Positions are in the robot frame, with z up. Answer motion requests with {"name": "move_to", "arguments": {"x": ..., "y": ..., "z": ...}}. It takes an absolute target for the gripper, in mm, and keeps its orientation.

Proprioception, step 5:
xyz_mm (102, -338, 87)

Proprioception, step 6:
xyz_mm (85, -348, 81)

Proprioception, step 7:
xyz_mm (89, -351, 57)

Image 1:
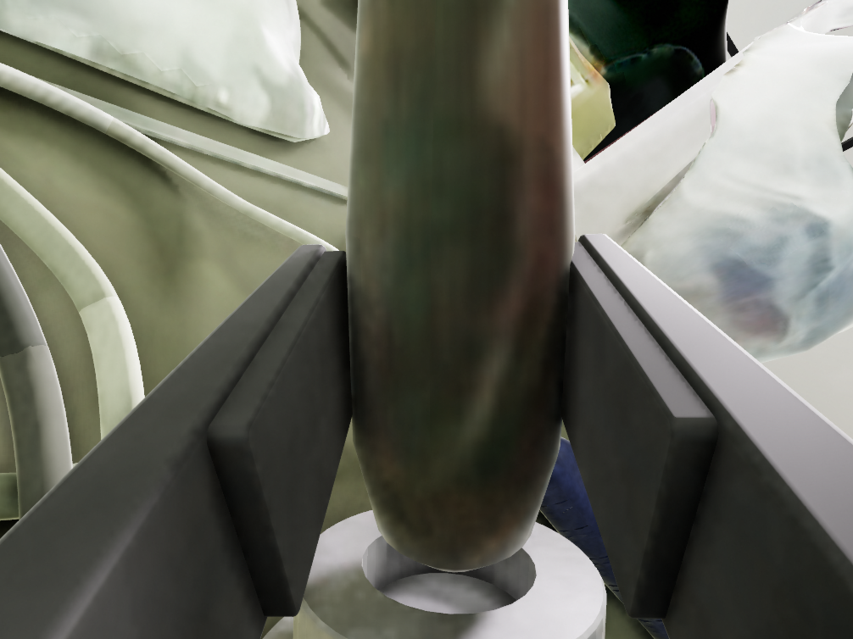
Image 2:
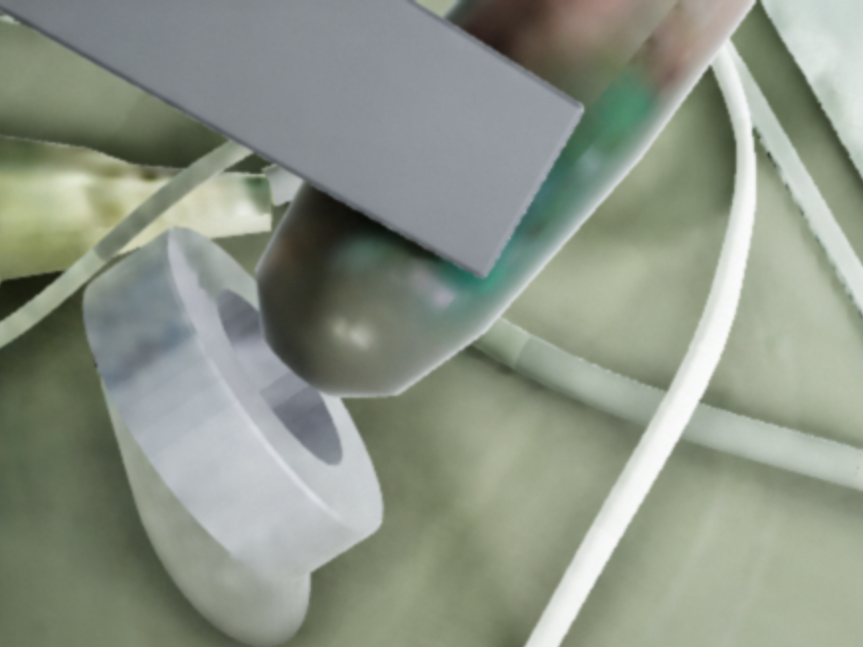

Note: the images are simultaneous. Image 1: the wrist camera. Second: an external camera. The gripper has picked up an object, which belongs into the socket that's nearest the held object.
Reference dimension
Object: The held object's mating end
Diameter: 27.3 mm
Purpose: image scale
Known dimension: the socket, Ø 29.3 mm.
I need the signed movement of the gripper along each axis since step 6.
(4, -3, -24)
